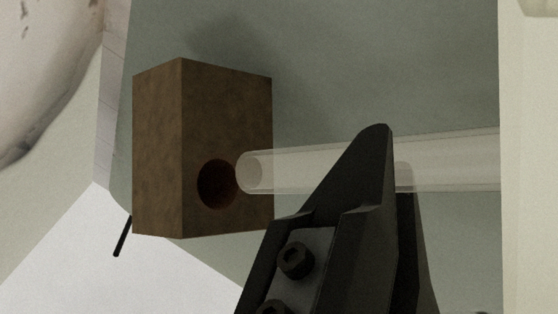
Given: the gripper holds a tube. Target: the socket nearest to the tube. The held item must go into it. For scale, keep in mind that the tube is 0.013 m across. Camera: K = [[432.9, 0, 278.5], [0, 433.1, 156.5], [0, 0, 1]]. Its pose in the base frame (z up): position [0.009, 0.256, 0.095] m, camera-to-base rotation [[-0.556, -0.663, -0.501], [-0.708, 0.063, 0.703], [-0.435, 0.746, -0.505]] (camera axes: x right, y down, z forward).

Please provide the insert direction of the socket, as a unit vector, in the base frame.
[0.00, 1.00, 0.00]
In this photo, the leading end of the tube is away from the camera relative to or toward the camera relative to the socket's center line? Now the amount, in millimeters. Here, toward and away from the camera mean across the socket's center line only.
away, 6.9 mm
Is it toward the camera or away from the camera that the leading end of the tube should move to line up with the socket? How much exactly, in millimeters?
toward, 6.9 mm
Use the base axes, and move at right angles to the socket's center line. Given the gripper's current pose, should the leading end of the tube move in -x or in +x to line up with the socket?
+x
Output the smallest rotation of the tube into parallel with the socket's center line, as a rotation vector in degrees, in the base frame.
[-2, 0, 2]
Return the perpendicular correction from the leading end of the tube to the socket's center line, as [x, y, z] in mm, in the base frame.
[3.1, 0.0, 6.9]
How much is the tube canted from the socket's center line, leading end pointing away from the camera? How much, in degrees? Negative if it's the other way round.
-3
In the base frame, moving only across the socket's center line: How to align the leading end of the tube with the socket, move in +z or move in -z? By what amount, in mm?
+z, 6.9 mm
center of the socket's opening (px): (218, 184)
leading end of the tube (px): (251, 172)
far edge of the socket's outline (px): (238, 183)
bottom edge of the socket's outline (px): (219, 210)
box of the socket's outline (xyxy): [197, 158, 238, 210]
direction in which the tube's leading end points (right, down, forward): [-0.75, 0.06, 0.66]
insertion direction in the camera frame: [-0.71, 0.06, 0.70]
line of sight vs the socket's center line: 37°
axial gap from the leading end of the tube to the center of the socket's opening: 7.2 mm
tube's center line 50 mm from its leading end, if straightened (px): (401, 163)
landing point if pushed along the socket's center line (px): (235, 173)
